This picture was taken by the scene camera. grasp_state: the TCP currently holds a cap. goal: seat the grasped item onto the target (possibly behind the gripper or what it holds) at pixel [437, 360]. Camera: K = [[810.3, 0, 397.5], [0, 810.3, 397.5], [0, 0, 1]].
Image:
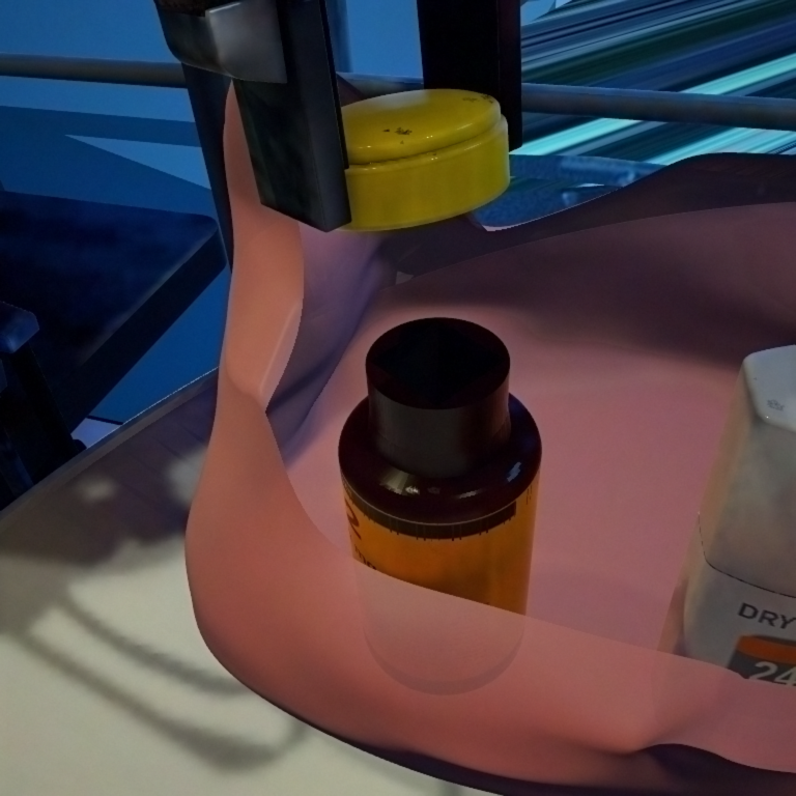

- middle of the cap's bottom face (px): [406, 193]
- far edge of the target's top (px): [435, 317]
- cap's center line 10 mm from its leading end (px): [398, 141]
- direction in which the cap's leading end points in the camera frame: [0.16, 0.85, 0.50]
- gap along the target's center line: 37.0 mm
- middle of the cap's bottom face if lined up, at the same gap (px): [434, 209]
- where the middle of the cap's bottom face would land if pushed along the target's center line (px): [413, 343]
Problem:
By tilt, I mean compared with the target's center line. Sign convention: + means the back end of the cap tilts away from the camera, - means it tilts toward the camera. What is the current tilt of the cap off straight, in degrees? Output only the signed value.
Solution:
+11
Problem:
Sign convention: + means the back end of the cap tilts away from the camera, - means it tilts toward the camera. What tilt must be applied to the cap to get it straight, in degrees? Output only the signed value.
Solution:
-11
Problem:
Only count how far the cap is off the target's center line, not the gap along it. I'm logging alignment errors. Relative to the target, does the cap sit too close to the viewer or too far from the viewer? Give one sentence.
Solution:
It sits too far from the viewer.
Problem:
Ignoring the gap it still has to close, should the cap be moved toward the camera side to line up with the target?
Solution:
Yes
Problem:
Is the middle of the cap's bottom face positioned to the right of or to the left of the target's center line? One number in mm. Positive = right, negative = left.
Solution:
-5.1
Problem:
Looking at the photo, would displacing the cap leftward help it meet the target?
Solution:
No
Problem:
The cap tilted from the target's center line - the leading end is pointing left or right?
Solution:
right
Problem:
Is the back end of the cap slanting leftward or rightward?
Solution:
It slants leftward.
